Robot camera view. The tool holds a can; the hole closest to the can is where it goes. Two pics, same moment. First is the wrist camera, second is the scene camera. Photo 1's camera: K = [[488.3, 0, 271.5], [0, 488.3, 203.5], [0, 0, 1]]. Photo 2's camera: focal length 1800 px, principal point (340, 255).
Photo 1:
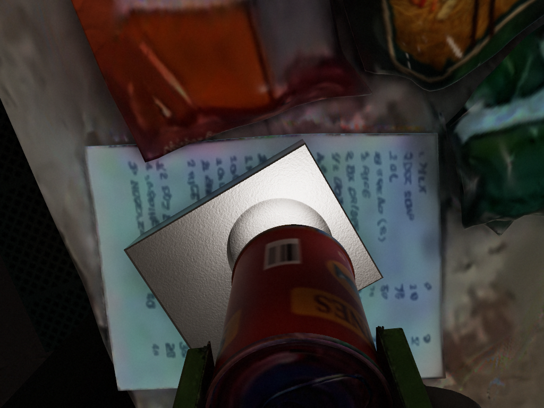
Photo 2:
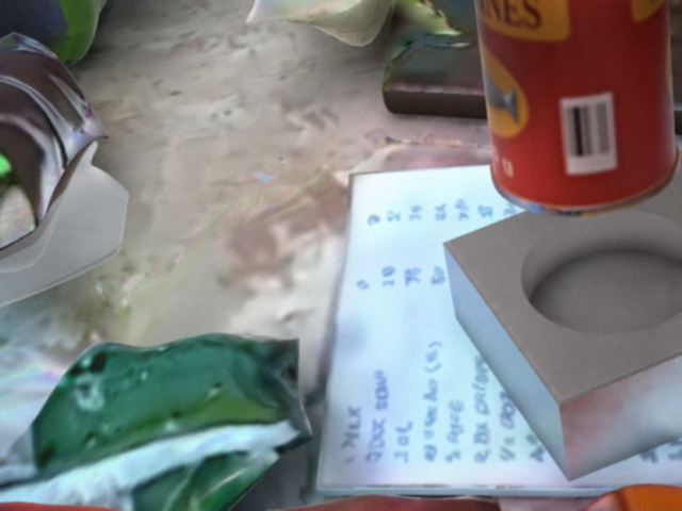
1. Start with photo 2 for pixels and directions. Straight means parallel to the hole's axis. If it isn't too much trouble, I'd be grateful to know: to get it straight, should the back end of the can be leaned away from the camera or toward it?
Toward
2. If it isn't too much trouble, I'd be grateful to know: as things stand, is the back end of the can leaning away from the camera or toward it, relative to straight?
Away
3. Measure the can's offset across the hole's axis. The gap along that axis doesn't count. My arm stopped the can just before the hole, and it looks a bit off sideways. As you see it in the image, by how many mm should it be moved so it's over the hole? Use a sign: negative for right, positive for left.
-5.4 mm
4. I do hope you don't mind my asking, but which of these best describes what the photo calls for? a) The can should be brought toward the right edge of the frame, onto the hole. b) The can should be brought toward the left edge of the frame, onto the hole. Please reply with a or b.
a
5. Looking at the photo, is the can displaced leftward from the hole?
Yes
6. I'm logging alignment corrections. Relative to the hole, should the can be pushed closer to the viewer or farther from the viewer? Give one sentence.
It should be pushed closer to the viewer.
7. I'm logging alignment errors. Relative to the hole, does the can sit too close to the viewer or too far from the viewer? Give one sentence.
It sits too far from the viewer.
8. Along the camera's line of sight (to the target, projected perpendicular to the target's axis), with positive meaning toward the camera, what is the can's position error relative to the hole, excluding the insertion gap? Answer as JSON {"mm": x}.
{"mm": -3.5}
